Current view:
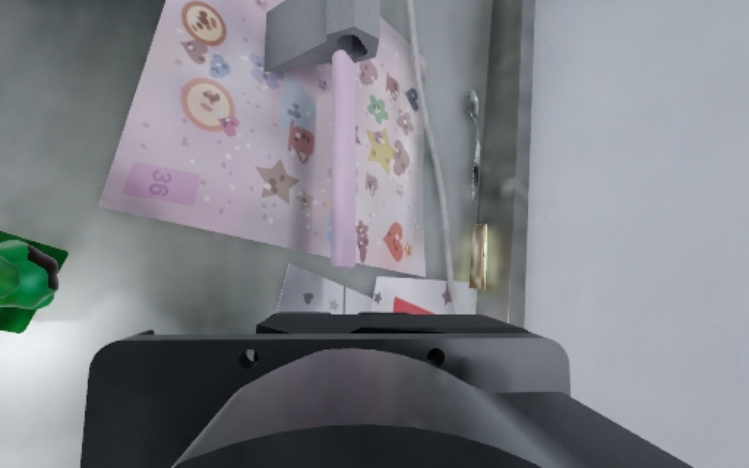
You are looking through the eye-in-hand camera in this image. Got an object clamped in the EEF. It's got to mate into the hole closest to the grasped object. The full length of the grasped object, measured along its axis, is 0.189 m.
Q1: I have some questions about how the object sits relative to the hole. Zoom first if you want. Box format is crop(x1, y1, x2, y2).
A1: crop(300, 10, 450, 160)
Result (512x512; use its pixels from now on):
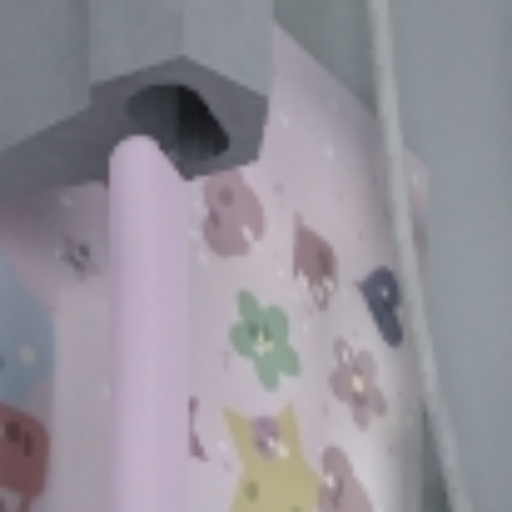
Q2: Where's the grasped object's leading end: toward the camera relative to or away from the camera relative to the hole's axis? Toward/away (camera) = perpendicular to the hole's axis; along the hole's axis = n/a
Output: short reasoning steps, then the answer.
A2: Leading end at (150, 160), hole at (178, 125)
Gap along the axis ≈ 7.7 mm
Pushed straight in, it lands at (151, 112)
Its miss has a component of 11.3 px toward the camera
Scale that way ≈ 4.31 px/mm
Offset = 11.3 / 4.31 = 2.6 mm
Final answer: toward
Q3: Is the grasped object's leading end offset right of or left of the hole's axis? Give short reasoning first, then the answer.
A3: Leading end at (150, 160), hole at (178, 125)
Gap along the axis ≈ 7.7 mm
Pushed straight in, it lands at (151, 112)
Its miss has a component of 27.5 px left
Scale that way ≈ 6.56 px/mm
Offset = 27.5 / 6.56 = 4.2 mm
Final answer: left
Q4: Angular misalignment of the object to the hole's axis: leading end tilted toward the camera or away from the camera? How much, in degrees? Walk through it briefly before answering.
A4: If it were straight, the object would be seen about 57° from end-on
It's seen about 55° from end-on
Its back end leans 57 - 55 = 2° toward the camera, so its leading end points away from the camera
Final answer: away, 2 deg
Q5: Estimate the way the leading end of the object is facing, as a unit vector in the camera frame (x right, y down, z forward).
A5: [0.00, -0.99, 0.14]
